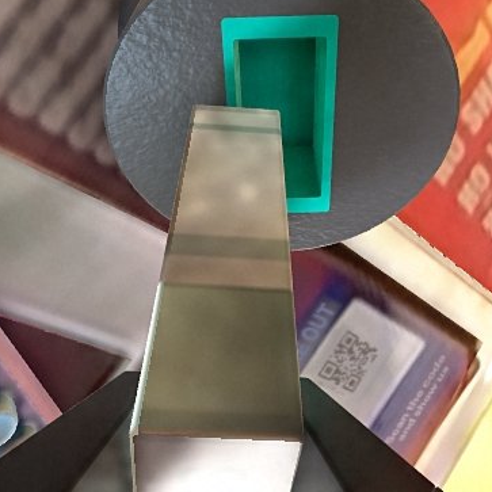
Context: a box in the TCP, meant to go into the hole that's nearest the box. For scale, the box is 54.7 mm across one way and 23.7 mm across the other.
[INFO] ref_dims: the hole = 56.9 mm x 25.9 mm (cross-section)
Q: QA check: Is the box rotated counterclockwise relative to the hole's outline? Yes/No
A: No
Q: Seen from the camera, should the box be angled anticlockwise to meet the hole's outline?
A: Yes
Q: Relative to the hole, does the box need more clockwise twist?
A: No.
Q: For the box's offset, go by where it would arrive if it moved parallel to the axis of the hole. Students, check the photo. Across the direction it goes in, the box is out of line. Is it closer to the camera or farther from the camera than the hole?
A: Farther
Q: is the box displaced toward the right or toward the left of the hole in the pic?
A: toward the left
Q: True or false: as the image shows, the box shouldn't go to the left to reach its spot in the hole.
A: True
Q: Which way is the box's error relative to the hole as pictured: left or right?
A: Left
